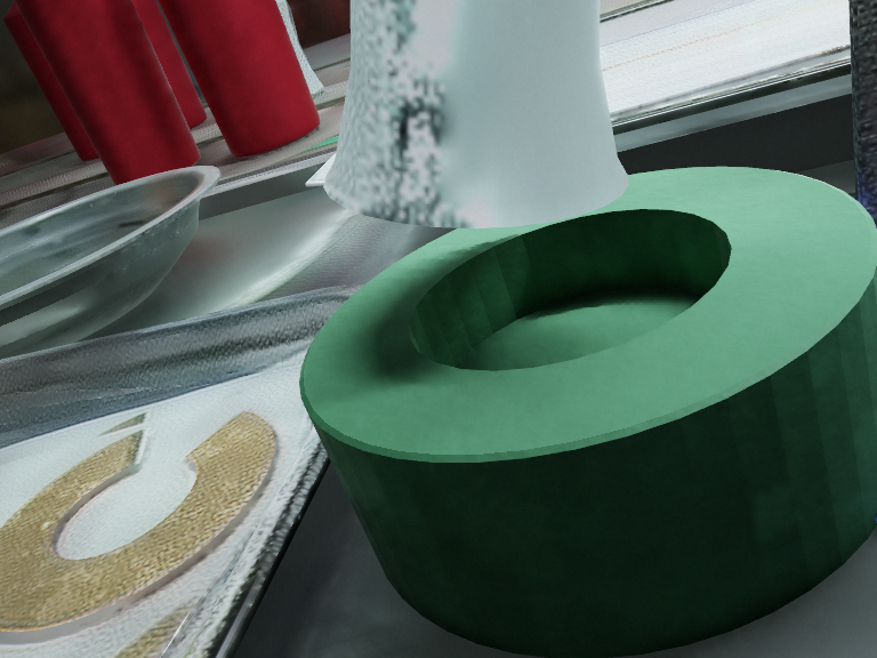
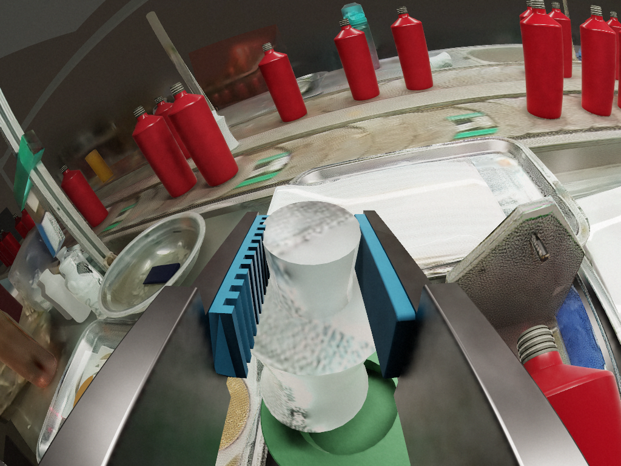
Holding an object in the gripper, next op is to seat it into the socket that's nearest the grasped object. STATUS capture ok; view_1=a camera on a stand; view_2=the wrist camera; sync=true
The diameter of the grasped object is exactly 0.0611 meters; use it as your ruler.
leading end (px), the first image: (474, 175)
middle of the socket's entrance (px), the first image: (561, 279)
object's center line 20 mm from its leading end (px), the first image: (474, 74)
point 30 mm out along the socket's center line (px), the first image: (519, 139)
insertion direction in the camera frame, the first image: [0.32, 0.85, 0.41]
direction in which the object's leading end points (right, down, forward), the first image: [0.02, 0.89, 0.46]
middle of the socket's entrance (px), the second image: (344, 403)
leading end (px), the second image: (314, 381)
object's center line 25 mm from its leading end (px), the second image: (313, 363)
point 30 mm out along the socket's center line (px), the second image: (331, 390)
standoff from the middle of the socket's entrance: 23.1 mm
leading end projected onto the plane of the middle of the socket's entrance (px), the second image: (325, 392)
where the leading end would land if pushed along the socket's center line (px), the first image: (507, 275)
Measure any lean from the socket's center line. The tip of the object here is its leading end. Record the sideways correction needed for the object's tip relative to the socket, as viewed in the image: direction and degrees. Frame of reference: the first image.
Right, 18°
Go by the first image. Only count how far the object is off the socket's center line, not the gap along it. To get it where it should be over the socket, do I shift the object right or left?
right
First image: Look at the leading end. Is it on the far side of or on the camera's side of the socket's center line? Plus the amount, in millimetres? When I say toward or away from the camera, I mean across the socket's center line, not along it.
10.9 mm to the far side
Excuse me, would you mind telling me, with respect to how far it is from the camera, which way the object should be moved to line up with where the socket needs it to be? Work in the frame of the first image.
Nearer the camera
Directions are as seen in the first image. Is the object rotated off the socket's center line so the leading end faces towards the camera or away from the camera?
away
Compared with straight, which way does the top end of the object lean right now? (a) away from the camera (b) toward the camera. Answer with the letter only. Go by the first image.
b
